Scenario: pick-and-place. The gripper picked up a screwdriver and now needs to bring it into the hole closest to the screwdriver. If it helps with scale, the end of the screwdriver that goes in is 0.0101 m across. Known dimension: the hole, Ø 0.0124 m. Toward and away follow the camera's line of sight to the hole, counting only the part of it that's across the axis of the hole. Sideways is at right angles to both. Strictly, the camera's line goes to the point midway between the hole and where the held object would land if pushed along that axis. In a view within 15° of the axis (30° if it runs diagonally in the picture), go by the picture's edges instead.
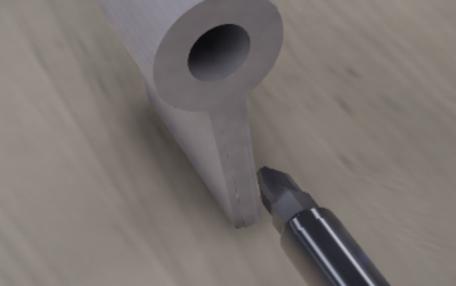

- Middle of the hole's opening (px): [219, 53]
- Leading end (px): [262, 171]
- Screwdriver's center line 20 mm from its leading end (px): [322, 251]
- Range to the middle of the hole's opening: 24.3 cm
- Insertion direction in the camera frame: [-0.40, -0.59, 0.70]
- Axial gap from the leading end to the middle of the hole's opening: 27.8 mm
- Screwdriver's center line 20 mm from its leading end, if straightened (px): [321, 251]
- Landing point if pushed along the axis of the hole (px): [191, 75]

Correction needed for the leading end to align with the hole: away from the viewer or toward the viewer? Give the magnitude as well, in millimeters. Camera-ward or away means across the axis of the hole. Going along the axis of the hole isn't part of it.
Toward, 0.3 mm

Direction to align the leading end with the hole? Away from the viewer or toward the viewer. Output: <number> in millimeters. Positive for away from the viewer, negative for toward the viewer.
-0.3
